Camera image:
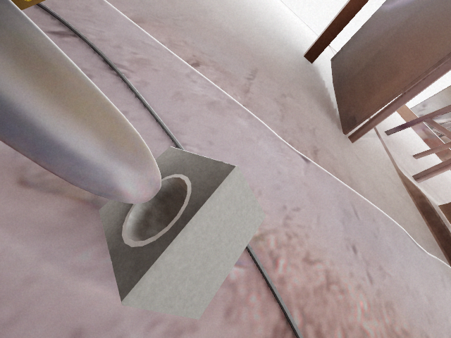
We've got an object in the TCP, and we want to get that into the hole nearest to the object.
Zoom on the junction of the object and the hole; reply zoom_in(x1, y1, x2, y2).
zoom_in(0, 60, 260, 320)
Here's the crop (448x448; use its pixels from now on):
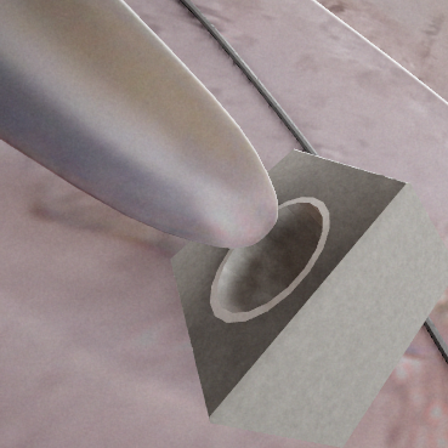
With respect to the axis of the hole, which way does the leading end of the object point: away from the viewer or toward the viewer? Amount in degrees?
toward, 7°
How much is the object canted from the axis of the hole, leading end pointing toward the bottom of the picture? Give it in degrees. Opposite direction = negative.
1
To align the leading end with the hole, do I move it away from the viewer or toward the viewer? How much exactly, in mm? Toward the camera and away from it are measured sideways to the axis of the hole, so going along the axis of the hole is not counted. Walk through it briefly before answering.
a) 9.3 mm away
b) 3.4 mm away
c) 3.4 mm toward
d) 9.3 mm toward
Leading end at [261, 229], hole at [270, 249]
Gap along the axis ≈ 1.2 mm
Pushed straight in, it lands at [264, 232]
Its miss has a component of 16.6 px away from the viewer
Scale that way ≈ 1.78 px/mm
Offset = 16.6 / 1.78 = 9.3 mm
Answer: d
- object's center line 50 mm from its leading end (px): [78, 74]
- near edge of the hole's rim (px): [299, 274]
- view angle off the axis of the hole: 59°
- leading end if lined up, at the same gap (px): [267, 247]
